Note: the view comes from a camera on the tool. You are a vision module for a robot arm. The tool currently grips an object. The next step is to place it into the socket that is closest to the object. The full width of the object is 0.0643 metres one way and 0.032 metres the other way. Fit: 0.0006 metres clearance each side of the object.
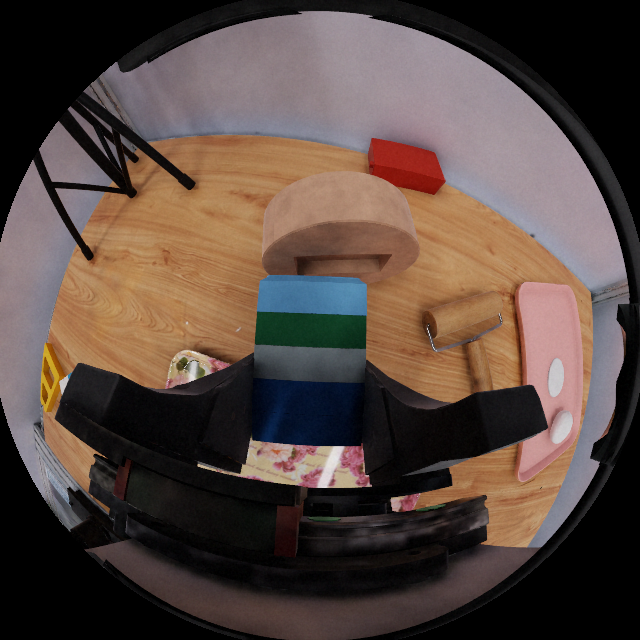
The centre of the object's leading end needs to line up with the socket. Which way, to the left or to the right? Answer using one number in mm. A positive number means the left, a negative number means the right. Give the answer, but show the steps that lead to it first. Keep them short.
Leading end at [313, 282], socket at [341, 264]
Gap along the axis ≈ 14.7 mm
Pushed straight in, it lands at [312, 262]
Its miss has a component of 28.9 px to the left
Scale that way ≈ 1.44 px/mm
Offset = 28.9 / 1.44 = 20.1 mm
Final answer: -20.1
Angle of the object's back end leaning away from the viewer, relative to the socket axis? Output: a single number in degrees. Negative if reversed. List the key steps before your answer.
If it were straight, the object would be seen about 71° from end-on
It's seen about 71° from end-on
Its back end leans 71 - 71 = 0°
Final answer: 0
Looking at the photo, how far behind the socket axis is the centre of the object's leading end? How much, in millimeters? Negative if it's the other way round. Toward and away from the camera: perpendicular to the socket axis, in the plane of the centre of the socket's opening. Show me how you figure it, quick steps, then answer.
Leading end at [313, 282], socket at [341, 264]
Gap along the axis ≈ 14.7 mm
Pushed straight in, it lands at [312, 262]
Its miss has a component of 4.3 px toward the viewer
Scale that way ≈ 0.57 px/mm
Offset = 4.3 / 0.57 = 7.5 mm
Final answer: -7.5
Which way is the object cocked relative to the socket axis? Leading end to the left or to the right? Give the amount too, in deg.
5° right
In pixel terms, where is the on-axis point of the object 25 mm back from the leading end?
[312, 319]
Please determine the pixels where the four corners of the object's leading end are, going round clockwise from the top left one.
[264, 274], [362, 277], [355, 290], [273, 287]
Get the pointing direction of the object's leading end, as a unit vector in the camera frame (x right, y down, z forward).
[0.04, -0.99, 0.17]
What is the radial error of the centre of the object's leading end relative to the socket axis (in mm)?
21.4
